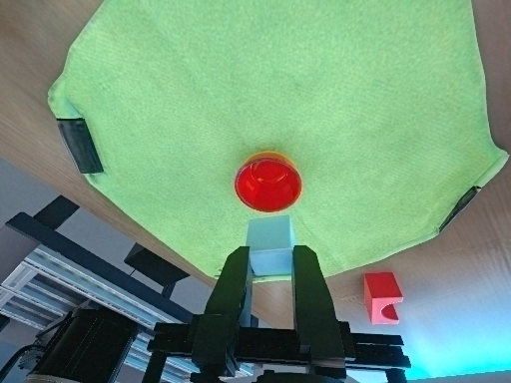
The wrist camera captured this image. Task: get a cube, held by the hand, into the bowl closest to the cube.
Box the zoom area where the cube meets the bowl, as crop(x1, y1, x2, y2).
crop(200, 110, 350, 260)
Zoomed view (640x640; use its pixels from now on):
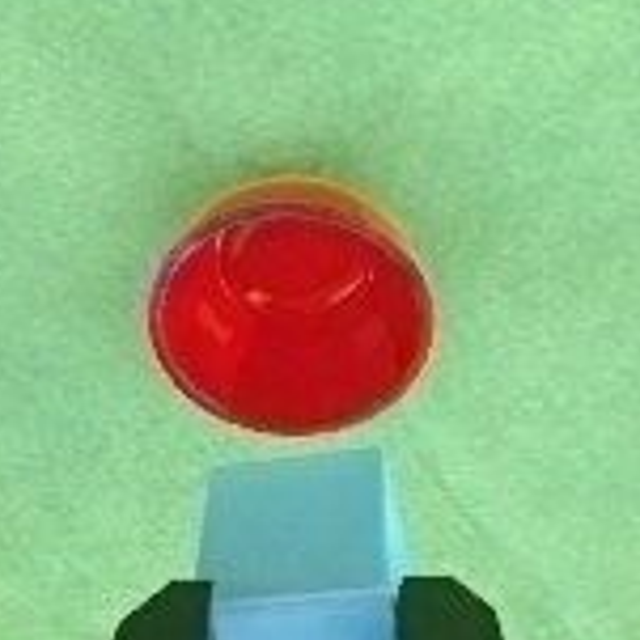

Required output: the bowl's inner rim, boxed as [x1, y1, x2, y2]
[161, 218, 419, 427]

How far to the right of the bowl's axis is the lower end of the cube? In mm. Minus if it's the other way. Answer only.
5.2

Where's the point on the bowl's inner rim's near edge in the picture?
(295, 217)

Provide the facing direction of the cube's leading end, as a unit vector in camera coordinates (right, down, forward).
[0.08, -0.65, 0.75]

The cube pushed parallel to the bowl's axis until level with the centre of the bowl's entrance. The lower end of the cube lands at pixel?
(317, 371)

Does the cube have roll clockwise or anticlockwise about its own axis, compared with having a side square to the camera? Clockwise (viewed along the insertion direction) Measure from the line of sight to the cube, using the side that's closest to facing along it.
Anticlockwise

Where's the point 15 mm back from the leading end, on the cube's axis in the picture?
(308, 597)

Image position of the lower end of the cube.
(310, 508)

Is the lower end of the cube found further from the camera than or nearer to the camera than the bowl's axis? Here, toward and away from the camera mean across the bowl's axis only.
Further

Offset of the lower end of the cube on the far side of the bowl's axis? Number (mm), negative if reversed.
7.9

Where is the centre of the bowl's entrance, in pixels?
(288, 331)

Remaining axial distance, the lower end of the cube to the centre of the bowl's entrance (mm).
31.8 mm

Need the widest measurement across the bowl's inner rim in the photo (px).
258

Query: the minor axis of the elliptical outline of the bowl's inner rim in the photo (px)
208

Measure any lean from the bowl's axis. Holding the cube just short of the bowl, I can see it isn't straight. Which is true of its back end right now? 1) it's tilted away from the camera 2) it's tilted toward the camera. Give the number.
1
